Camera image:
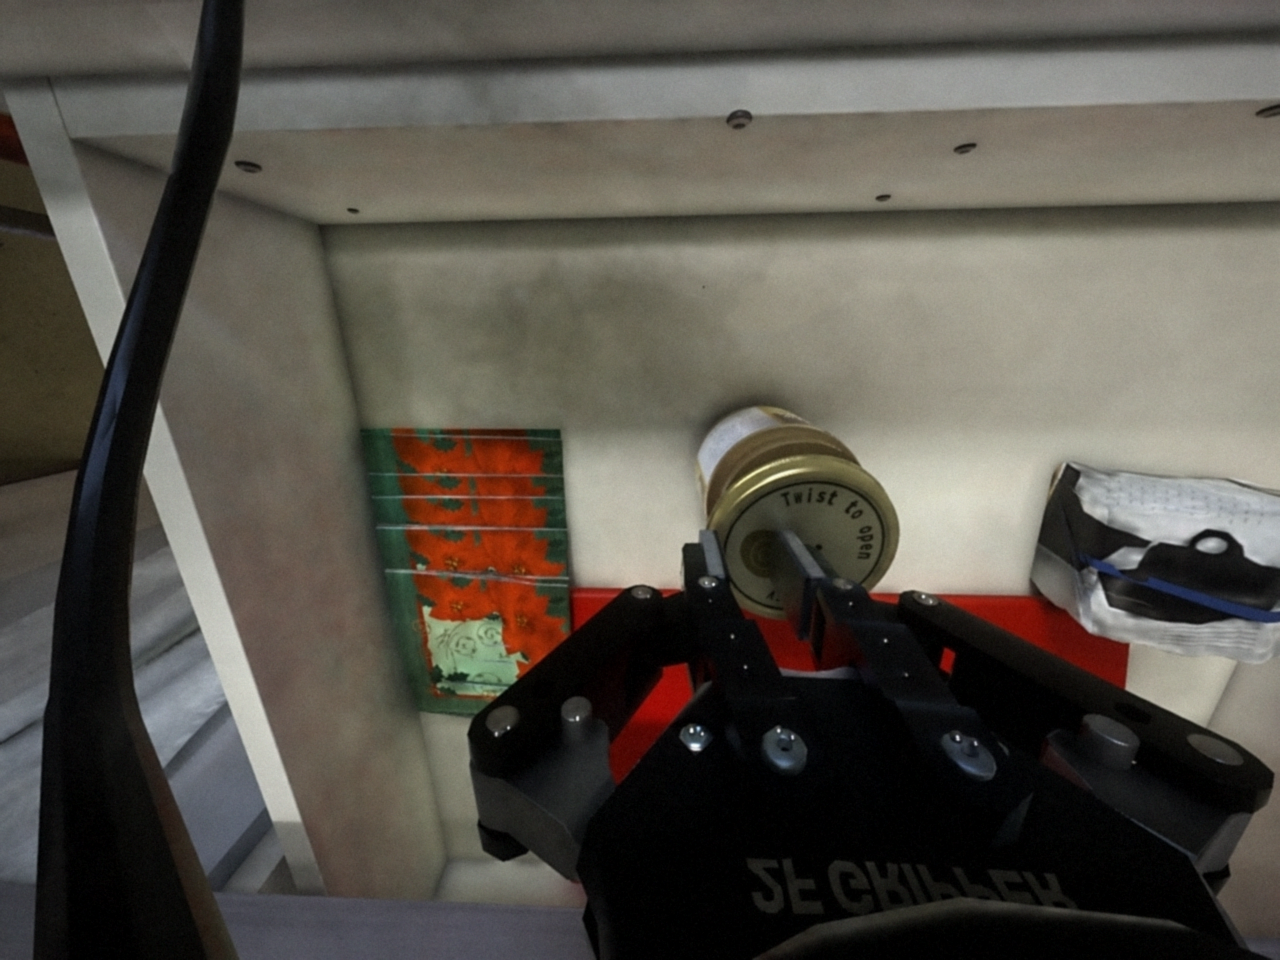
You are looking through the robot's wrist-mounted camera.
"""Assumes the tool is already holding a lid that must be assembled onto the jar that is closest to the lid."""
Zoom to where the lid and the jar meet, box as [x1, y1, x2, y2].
[520, 320, 880, 680]
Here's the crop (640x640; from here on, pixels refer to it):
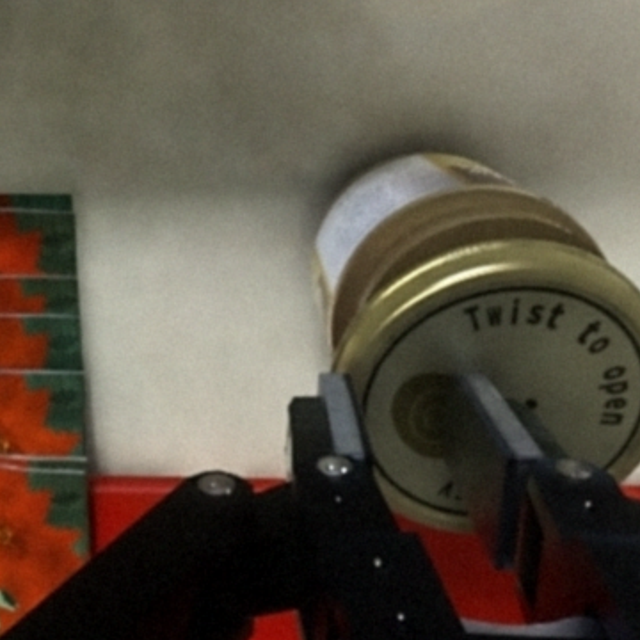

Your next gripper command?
Swing the lid's back end 9° up in the image, pivoting on its leading end. Shift the lid 3.9 mm right and 3.0 mm up in the image. Then push it straight on.

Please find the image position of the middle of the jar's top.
[491, 352]

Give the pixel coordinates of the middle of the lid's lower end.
[490, 388]

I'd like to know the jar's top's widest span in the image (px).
287 px

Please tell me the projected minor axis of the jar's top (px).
252 px

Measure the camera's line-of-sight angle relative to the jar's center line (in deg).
28°

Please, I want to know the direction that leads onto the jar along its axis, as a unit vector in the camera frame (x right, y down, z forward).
[0.04, -0.30, 0.95]

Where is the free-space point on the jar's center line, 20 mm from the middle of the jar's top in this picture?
[519, 388]

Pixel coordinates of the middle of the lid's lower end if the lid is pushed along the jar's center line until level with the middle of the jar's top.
[473, 364]
